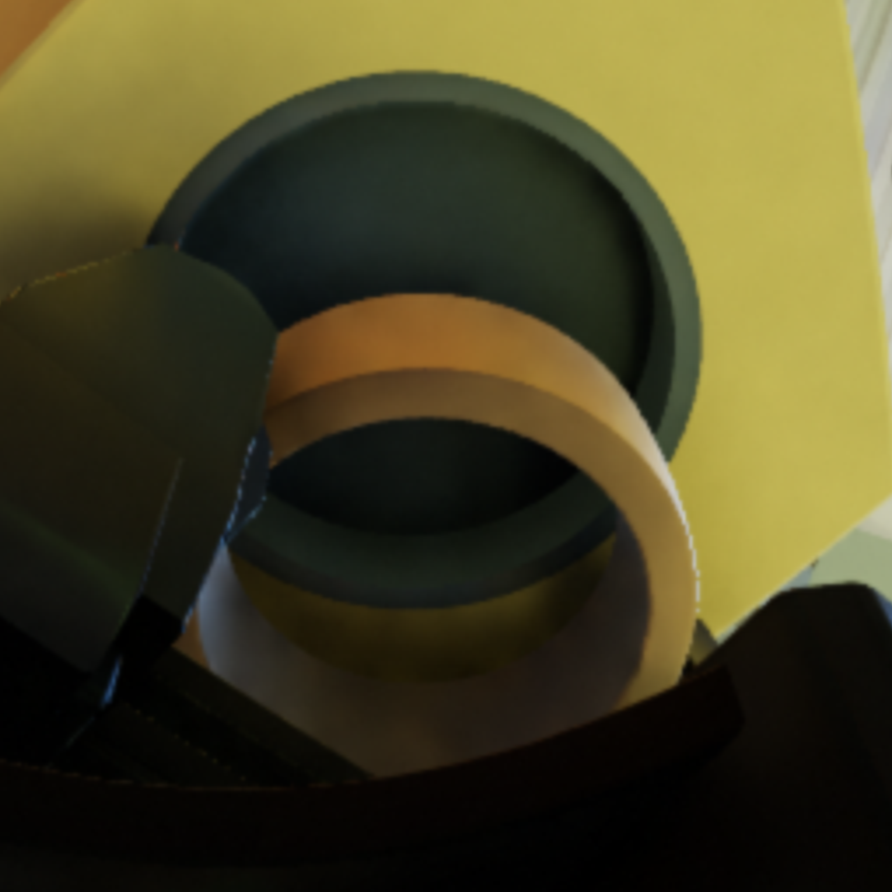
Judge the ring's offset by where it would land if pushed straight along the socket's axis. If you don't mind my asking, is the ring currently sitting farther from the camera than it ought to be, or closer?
farther

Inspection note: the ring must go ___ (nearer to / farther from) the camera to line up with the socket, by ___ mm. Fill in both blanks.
Nearer to, 13 mm
